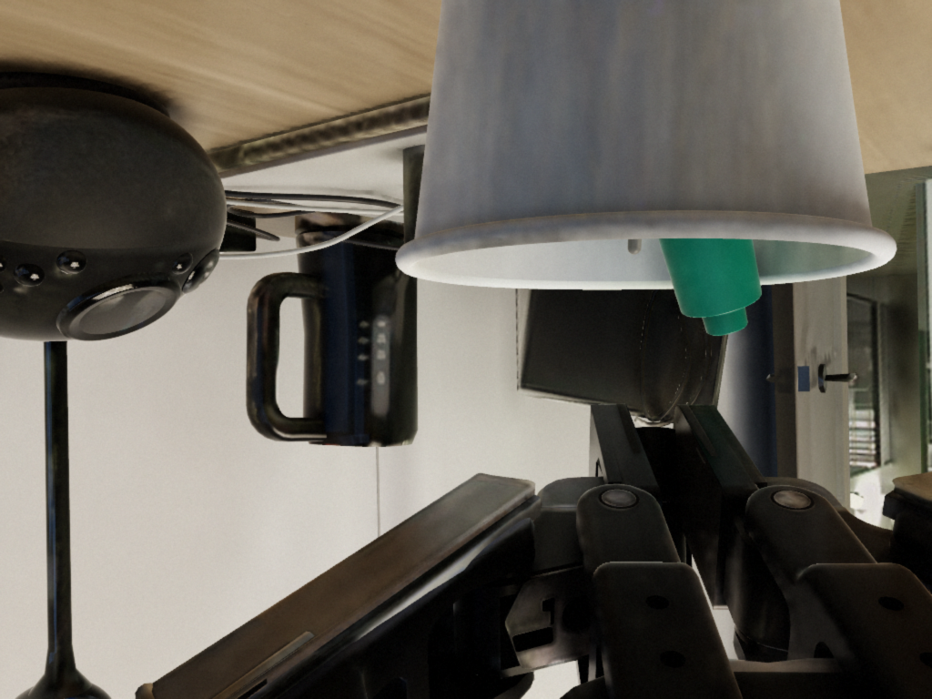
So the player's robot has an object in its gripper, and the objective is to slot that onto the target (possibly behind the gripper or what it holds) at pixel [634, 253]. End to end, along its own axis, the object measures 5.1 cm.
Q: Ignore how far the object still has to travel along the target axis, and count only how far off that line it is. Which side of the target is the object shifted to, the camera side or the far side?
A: The far side, 4 mm.
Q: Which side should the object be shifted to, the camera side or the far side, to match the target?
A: The camera side, 4 mm.
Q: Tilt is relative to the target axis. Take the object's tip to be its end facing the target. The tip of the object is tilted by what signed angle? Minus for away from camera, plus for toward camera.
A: -18°
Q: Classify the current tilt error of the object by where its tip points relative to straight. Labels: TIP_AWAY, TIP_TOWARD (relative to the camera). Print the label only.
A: TIP_AWAY
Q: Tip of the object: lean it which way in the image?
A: Right
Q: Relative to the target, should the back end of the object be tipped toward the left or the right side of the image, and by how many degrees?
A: Toward the left side, 2 degrees
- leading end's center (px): (647, 433)
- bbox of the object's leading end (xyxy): [615, 426, 679, 440]
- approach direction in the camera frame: [-0.02, -1.00, 0.01]
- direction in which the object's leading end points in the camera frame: [0.01, -0.95, 0.31]
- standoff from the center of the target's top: 35 mm
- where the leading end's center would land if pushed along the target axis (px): (644, 255)
